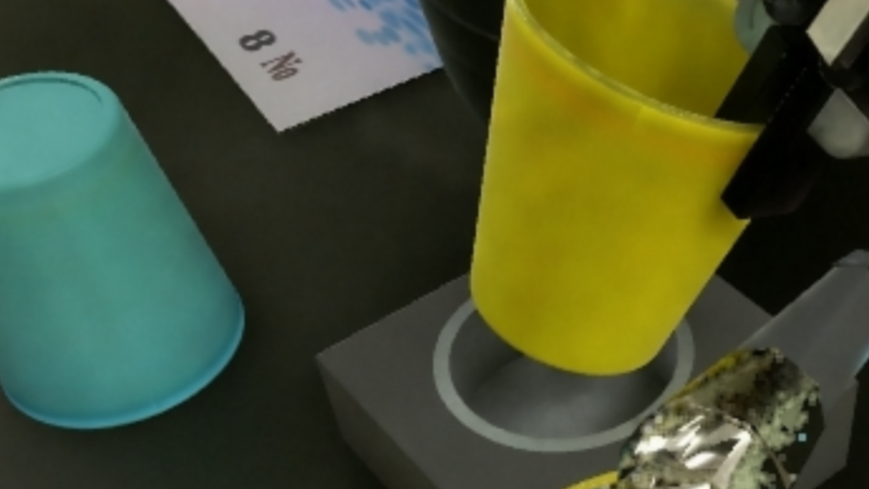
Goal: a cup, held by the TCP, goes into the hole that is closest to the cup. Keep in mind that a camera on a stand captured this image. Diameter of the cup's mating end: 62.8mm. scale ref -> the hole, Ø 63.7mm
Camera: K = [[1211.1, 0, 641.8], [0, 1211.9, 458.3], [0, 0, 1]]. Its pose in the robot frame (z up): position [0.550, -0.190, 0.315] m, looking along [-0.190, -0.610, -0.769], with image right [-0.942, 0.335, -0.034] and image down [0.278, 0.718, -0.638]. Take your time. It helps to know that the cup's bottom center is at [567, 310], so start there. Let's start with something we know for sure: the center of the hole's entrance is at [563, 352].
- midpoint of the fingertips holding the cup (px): [741, 185]
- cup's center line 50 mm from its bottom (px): [627, 154]
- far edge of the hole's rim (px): [555, 275]
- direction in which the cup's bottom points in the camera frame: [-0.34, 0.69, 0.64]
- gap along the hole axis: 11 mm
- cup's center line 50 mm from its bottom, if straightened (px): [550, 158]
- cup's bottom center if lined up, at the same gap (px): [560, 323]
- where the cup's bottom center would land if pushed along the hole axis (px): [570, 338]
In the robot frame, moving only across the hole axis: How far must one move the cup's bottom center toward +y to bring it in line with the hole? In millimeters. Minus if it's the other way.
4
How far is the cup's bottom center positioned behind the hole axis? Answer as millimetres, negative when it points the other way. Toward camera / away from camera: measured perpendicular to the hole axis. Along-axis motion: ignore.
5
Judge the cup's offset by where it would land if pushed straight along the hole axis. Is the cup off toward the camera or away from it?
away
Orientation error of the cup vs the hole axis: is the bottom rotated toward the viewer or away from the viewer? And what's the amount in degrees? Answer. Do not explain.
toward, 5°
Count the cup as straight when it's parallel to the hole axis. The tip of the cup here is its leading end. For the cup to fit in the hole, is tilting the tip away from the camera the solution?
Yes
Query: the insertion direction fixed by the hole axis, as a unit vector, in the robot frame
[0.00, 0.00, -1.00]
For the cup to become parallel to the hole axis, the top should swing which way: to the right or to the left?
left
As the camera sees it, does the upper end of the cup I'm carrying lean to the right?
Yes
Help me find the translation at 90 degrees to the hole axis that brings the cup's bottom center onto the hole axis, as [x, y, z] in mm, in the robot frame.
[3.3, 4.3, 0.0]
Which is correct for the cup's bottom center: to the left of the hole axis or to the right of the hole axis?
right
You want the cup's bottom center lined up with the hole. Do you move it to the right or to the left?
left
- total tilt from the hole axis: 23°
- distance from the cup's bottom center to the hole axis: 5 mm
